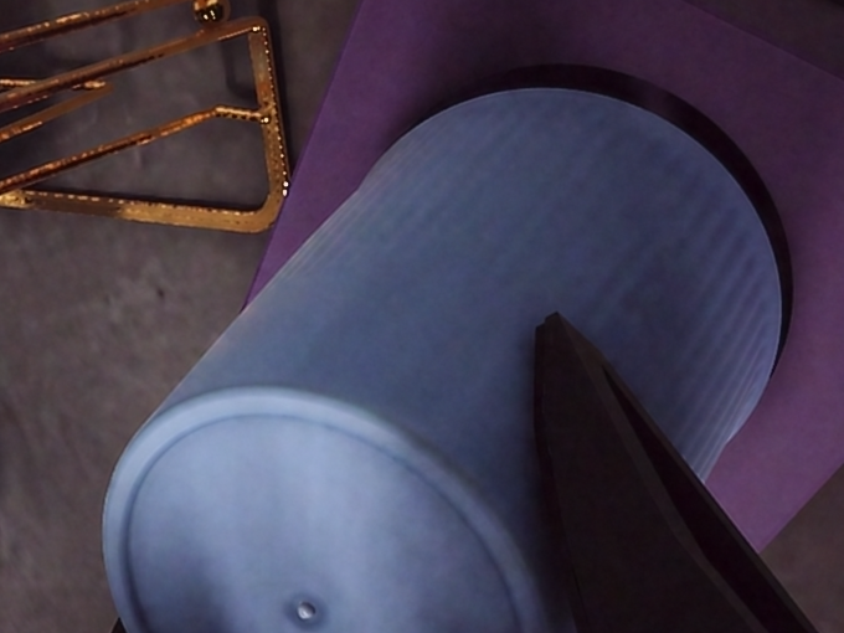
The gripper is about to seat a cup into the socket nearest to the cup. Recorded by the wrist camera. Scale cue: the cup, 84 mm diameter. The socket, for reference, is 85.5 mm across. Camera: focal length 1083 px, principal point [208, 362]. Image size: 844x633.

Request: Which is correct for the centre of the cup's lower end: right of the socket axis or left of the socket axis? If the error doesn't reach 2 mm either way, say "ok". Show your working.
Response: Leading end at [537, 307], socket at [553, 282]
Gap along the axis ≈ 9.8 mm
Pushed straight in, it lands at [555, 290]
Its miss has a component of 3.4 px right
Scale that way ≈ 5.02 px/mm
Offset = 3.4 / 5.02 = 0.7 mm
Answer: ok
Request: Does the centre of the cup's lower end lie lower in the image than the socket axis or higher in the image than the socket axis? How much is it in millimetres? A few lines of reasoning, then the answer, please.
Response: Leading end at [537, 307], socket at [553, 282]
Gap along the axis ≈ 9.8 mm
Pushed straight in, it lands at [555, 290]
Its miss has a component of 7.3 px down in the image
Scale that way ≈ 4.65 px/mm
Offset = 7.3 / 4.65 = 1.6 mm
Answer: lower, 1.6 mm
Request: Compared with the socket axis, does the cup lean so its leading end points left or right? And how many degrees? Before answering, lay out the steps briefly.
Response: Leading end at [537, 307]
50 mm back along its center line: [458, 411]
If it were straight, that would be at [419, 412]
The difference has a component of 38.1 px right
At about 6.08 px/mm, that's 38.1 / 6.08 = 6.3 mm
Its back end leans asin(6.3 / 50) = 7° that way, so its leading end points left
Answer: left, 7 deg
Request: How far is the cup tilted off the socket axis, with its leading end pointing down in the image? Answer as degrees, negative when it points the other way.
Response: 3
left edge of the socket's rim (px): [365, 236]
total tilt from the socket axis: 8 deg
